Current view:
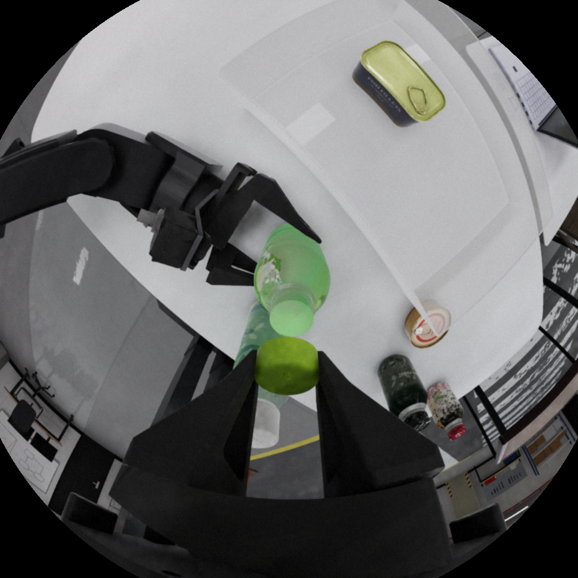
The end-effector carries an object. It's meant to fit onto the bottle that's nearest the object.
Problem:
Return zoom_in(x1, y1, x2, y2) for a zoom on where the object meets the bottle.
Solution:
zoom_in(240, 250, 380, 390)
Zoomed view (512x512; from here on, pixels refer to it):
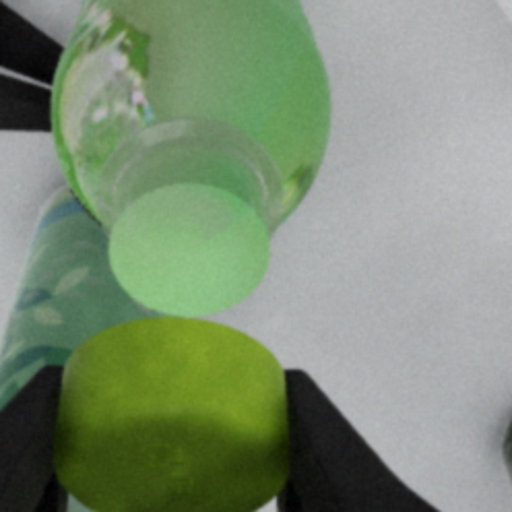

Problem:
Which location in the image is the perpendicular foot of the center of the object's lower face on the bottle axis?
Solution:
[189, 370]

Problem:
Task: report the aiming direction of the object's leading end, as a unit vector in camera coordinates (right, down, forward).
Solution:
[0.03, -0.56, 0.83]

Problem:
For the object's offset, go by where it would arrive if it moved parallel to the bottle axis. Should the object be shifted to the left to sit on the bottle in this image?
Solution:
No

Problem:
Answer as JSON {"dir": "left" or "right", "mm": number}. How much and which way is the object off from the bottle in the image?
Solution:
{"dir": "left", "mm": 2.0}

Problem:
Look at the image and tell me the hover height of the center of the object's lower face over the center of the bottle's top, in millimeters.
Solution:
27.2

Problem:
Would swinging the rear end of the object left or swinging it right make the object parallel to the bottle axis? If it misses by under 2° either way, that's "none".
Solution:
none

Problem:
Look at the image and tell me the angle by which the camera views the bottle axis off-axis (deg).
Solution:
34

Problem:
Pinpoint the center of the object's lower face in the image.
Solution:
[174, 393]

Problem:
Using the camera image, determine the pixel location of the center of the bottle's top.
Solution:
[189, 254]

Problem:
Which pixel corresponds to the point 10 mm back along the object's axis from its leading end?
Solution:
[171, 454]

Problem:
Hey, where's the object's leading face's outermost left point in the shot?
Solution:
[62, 389]

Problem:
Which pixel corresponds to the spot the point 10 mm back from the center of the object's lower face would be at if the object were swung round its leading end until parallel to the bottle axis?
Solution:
[172, 448]

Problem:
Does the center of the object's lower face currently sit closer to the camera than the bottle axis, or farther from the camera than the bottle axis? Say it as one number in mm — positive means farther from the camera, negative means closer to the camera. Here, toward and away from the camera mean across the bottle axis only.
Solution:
4.3

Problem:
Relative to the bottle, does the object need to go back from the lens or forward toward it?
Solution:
Forward toward the lens, 4.3 mm.

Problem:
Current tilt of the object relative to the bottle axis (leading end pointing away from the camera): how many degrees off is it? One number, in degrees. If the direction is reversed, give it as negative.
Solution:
-8

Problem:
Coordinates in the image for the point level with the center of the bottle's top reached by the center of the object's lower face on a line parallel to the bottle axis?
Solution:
[176, 275]
